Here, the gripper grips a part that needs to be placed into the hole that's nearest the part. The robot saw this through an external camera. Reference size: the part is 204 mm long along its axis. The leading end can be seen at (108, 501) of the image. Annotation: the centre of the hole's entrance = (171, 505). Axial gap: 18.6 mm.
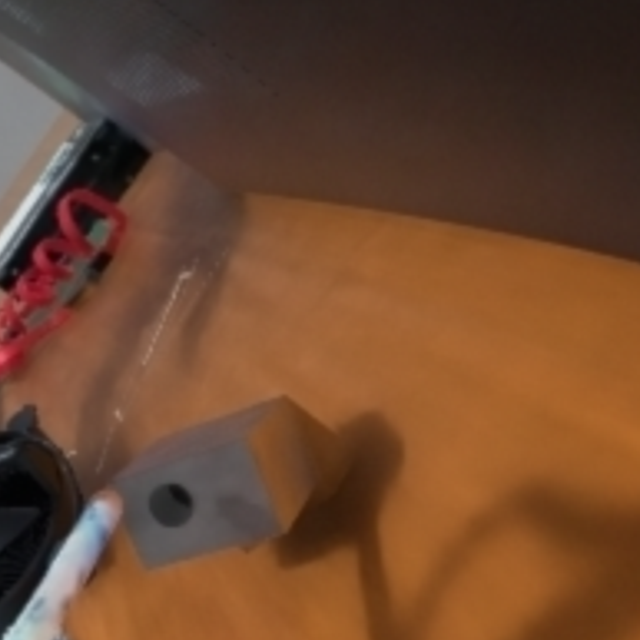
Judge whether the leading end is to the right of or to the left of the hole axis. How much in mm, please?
Left, 7.0 mm

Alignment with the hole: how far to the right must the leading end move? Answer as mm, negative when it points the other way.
7.0

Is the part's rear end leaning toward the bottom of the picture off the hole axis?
Yes

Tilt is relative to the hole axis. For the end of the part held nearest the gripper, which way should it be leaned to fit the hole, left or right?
left

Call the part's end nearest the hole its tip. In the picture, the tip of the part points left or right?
left

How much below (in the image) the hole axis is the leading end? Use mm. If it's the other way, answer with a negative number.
-6.6
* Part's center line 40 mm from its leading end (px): (51, 626)
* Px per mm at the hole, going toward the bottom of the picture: 4.3
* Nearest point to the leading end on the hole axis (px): (139, 539)
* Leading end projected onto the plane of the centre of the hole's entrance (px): (142, 470)
